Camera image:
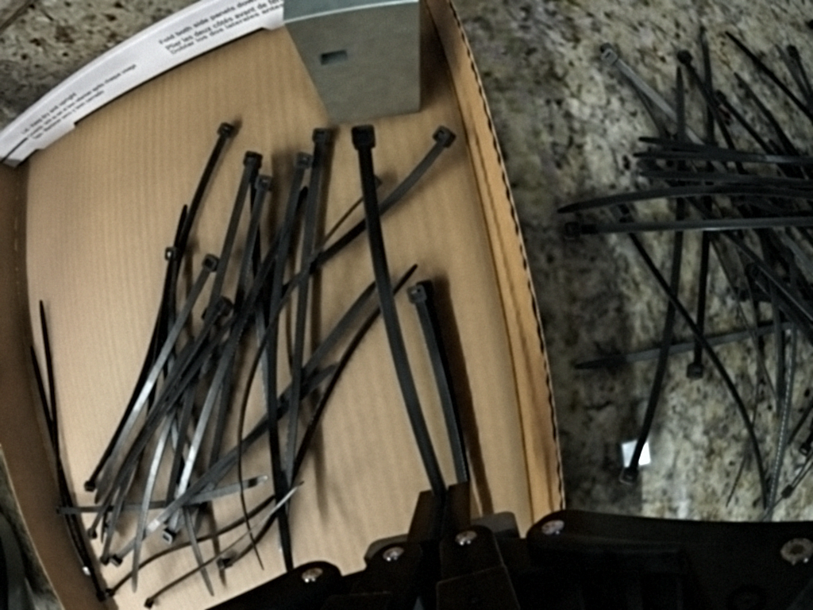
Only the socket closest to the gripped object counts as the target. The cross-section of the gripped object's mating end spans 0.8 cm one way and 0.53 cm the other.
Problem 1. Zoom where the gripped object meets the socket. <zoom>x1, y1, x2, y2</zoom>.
<zoom>240, 20, 470, 250</zoom>
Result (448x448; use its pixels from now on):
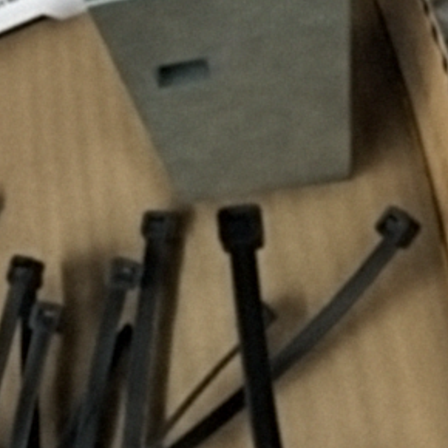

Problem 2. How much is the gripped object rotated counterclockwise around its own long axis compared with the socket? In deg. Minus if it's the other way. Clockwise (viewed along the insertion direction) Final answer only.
-2

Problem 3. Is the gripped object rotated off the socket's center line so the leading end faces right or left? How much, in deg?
Left, 8 degrees

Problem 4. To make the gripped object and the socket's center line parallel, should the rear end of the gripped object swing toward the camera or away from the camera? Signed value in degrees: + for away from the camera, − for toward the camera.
2

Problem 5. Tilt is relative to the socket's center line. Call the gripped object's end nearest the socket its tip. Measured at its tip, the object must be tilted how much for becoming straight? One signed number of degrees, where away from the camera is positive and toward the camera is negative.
-2°

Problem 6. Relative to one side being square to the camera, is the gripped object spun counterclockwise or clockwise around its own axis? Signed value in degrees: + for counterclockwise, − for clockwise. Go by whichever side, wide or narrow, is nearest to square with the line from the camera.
-1

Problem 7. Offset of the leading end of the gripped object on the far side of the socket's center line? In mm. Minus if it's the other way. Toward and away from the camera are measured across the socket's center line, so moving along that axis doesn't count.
-1
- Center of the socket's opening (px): (181, 73)
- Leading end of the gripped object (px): (236, 207)
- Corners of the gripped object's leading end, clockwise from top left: (213, 206), (256, 195), (258, 208), (217, 219)
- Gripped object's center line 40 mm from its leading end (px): (298, 433)
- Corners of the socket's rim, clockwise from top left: (150, 67), (206, 57), (212, 79), (158, 89)

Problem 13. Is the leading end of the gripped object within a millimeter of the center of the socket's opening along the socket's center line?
No
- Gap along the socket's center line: 30 mm
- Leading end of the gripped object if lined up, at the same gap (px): (193, 214)
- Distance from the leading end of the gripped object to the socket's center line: 7 mm
